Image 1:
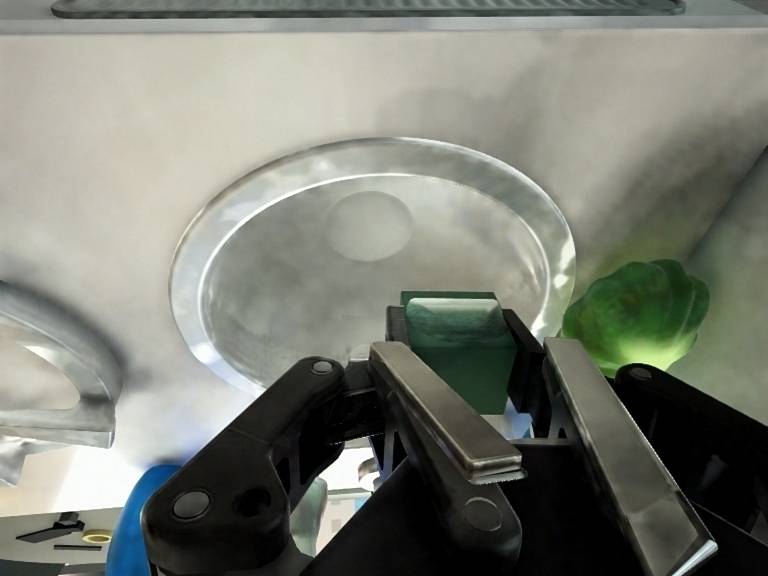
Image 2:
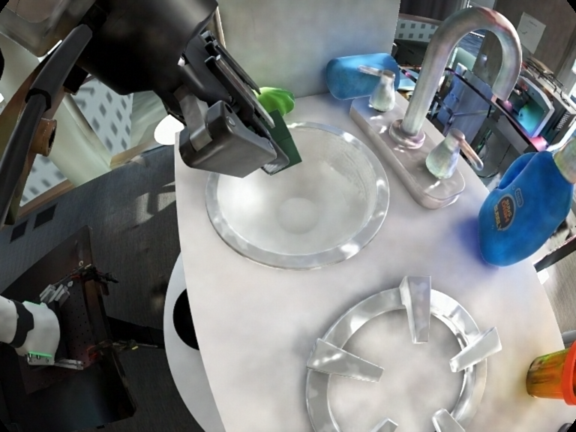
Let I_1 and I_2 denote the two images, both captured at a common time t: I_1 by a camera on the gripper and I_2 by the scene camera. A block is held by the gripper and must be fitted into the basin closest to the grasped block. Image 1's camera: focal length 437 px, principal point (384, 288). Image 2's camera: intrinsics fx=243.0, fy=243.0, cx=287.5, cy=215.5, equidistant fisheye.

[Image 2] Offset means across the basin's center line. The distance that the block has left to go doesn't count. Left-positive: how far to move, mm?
-13.6 mm
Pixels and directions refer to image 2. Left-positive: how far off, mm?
13.6 mm
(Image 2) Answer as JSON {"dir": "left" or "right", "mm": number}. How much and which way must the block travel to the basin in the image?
{"dir": "right", "mm": 13.6}
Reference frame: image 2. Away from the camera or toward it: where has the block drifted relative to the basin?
Away from it
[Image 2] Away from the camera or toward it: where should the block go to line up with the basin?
Toward it
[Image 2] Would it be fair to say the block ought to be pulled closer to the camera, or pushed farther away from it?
pulled
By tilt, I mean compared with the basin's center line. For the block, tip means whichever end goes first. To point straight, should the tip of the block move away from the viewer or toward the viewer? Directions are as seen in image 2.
toward
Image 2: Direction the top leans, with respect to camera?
Toward the camera.
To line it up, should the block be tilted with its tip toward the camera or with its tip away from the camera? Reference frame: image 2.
Tilt it 9° with its tip toward the camera.
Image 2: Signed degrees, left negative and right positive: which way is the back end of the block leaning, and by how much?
-14°
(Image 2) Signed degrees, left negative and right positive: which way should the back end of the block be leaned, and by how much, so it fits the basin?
+14°
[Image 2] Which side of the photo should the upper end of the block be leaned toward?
The right.
